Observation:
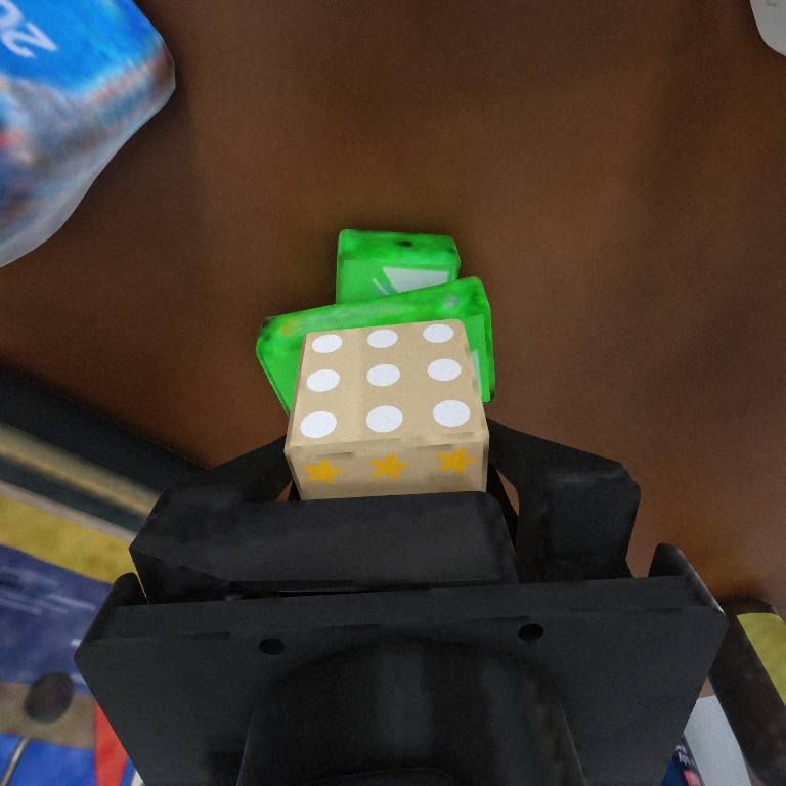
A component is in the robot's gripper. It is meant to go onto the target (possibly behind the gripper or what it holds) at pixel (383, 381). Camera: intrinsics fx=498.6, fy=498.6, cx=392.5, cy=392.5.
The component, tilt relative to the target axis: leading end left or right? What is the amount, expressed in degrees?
right, 1°

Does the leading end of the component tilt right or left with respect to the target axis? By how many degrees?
right, 1°

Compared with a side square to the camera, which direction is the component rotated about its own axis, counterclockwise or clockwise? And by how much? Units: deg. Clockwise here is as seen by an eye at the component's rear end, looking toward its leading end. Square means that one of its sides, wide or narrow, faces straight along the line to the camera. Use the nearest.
counterclockwise, 4°

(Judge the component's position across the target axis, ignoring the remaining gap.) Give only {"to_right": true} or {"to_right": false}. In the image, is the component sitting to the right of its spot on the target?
{"to_right": true}

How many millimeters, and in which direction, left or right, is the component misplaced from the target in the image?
2.3 mm, right

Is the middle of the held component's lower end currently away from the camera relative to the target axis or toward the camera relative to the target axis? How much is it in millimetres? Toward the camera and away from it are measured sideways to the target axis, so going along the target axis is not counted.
toward, 3.7 mm

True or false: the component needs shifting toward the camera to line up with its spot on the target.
False

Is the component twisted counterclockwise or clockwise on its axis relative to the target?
clockwise

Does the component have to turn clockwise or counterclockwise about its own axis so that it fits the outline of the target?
counterclockwise

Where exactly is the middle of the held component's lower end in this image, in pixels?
(389, 382)

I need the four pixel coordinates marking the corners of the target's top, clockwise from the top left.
(256, 353), (488, 309), (495, 405), (298, 438)

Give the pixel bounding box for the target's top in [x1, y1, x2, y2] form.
[256, 309, 495, 438]

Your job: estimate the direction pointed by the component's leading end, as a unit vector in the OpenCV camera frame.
[-0.03, -0.68, 0.73]

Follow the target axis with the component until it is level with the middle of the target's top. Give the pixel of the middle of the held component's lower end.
(389, 373)

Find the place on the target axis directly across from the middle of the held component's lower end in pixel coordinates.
(383, 389)

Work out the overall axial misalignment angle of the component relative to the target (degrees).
1°
